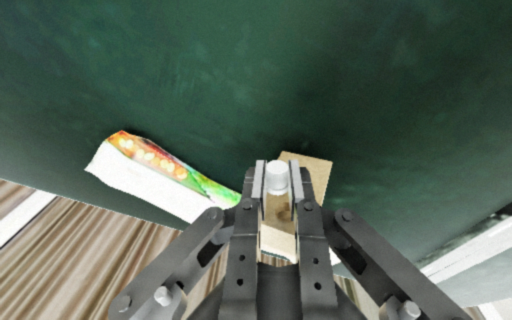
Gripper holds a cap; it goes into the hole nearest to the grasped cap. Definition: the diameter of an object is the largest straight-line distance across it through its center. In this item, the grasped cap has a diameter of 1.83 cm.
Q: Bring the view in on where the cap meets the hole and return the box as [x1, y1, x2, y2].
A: [240, 130, 350, 240]
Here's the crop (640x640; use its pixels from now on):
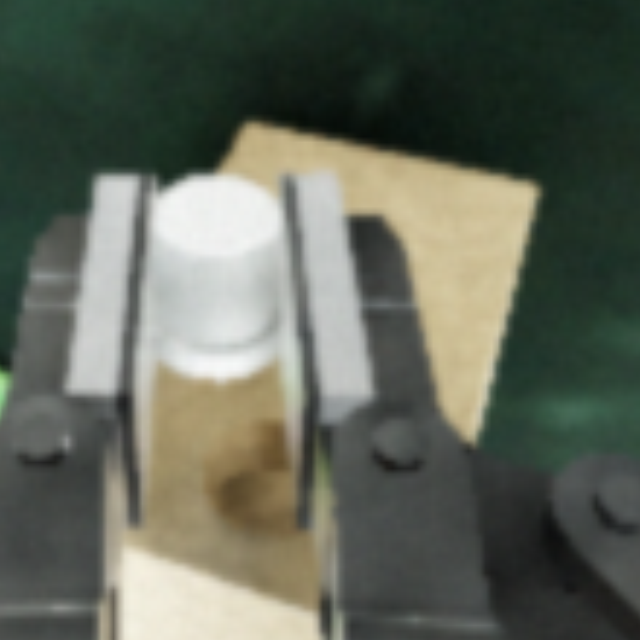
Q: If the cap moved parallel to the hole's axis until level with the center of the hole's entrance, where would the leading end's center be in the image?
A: (212, 458)
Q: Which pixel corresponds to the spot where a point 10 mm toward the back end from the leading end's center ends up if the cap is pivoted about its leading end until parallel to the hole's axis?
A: (215, 269)
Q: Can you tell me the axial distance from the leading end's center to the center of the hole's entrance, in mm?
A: 26.6
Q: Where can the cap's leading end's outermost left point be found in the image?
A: (141, 322)
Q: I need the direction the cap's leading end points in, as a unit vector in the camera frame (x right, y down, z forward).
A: [0.05, 0.79, 0.62]
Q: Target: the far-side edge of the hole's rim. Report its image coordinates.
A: (274, 419)
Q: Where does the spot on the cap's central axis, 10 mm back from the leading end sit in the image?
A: (215, 268)
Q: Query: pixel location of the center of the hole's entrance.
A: (273, 476)
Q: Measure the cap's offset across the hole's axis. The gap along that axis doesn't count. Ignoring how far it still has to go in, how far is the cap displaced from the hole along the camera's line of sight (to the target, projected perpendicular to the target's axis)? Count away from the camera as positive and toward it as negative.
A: +2.2 mm
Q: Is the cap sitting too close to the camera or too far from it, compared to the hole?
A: Too far
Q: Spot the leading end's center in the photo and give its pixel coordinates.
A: (214, 326)
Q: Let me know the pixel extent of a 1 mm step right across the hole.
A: 7.3
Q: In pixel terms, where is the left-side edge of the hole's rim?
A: (201, 470)
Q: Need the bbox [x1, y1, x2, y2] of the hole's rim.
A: [201, 419, 346, 538]
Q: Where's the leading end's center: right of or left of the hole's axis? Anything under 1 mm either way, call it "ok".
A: Left
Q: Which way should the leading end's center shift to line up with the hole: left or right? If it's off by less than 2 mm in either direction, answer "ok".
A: Right
